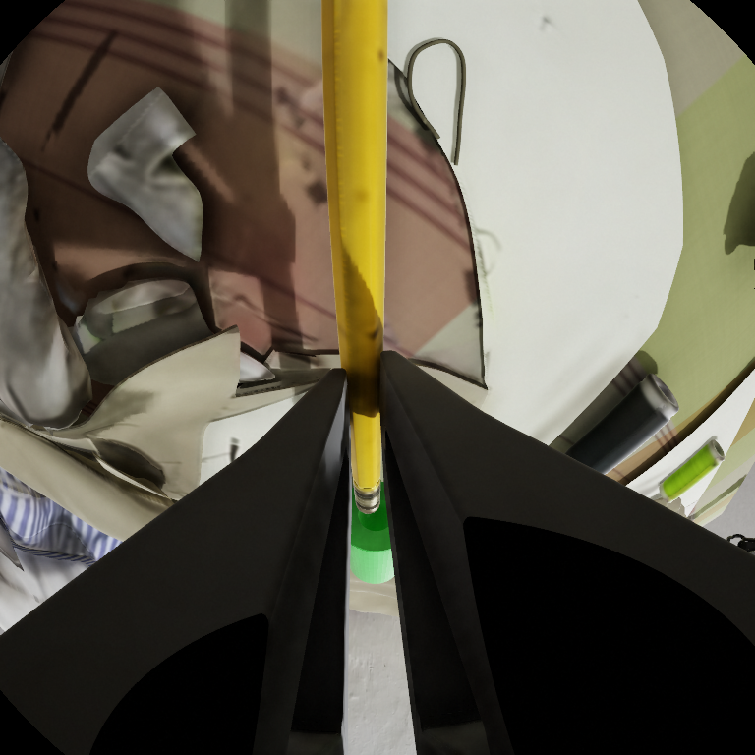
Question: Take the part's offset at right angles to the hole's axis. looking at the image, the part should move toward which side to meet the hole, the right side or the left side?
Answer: the right side
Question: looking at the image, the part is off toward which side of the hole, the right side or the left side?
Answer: the left side
